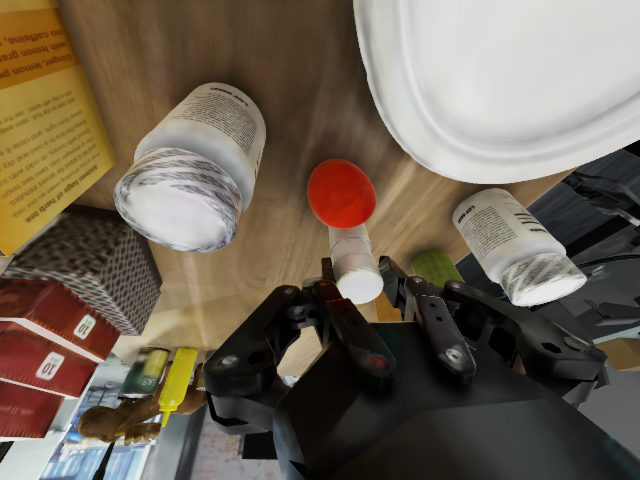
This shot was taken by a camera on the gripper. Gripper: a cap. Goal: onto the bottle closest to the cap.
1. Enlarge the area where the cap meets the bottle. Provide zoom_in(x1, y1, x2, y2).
zoom_in(310, 220, 410, 320)
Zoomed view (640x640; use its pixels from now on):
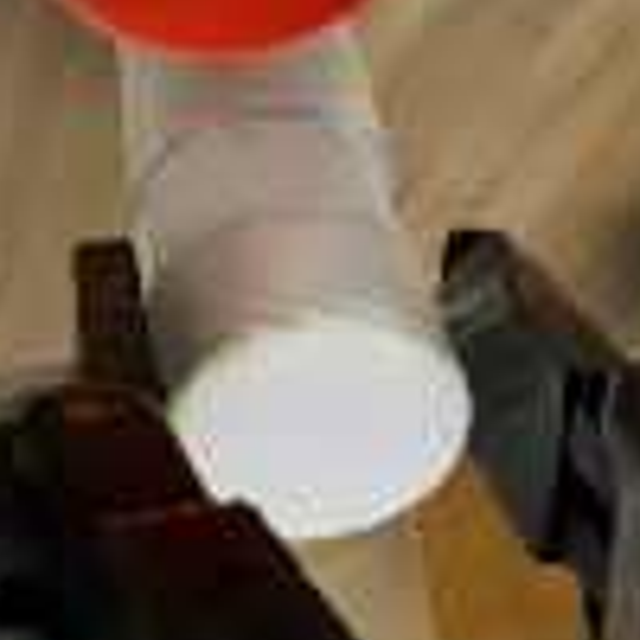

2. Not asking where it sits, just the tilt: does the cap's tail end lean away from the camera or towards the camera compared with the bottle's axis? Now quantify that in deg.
13 degrees towards

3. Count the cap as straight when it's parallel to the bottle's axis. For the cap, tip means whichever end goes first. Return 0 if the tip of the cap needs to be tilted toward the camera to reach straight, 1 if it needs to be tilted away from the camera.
0

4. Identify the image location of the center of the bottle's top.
[278, 280]

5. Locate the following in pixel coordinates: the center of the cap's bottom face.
[284, 312]

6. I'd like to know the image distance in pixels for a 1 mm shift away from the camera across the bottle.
4.9

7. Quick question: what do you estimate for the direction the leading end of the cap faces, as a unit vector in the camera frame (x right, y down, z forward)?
[-0.05, -0.57, 0.82]

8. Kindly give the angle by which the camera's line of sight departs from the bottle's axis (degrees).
55

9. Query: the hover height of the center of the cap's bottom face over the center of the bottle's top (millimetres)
5.8

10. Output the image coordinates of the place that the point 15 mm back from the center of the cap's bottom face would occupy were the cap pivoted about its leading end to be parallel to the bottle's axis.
[305, 427]

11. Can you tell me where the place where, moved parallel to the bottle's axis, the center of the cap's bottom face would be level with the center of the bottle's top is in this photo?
[277, 271]
